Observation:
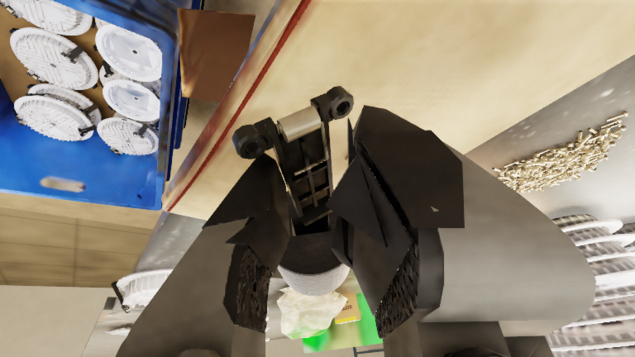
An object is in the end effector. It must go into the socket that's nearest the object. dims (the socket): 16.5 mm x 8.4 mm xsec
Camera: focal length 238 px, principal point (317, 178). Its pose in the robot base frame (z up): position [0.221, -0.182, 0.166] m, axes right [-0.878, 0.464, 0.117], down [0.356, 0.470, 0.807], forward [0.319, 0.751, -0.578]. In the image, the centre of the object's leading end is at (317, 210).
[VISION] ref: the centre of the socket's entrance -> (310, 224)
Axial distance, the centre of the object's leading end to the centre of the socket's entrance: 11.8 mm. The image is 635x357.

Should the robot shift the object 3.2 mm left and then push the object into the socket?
No. Swing the object's rear end 4° right, pivoting on its leading end. Roll it 21° clockwise, as seen from its rear end. Then make that move, and guide it straight in.
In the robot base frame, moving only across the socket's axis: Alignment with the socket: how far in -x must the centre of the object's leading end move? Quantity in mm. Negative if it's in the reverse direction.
-2.9
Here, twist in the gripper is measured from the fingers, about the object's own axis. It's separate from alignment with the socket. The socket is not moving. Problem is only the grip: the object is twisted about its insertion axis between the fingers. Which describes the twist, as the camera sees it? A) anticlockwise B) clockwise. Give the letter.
A
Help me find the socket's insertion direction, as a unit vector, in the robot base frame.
[0.44, 0.90, 0.00]
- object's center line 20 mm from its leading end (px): (311, 183)
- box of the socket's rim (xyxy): [291, 213, 331, 236]
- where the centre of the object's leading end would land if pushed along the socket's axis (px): (318, 223)
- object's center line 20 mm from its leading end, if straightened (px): (315, 182)
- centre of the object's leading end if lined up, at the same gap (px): (309, 211)
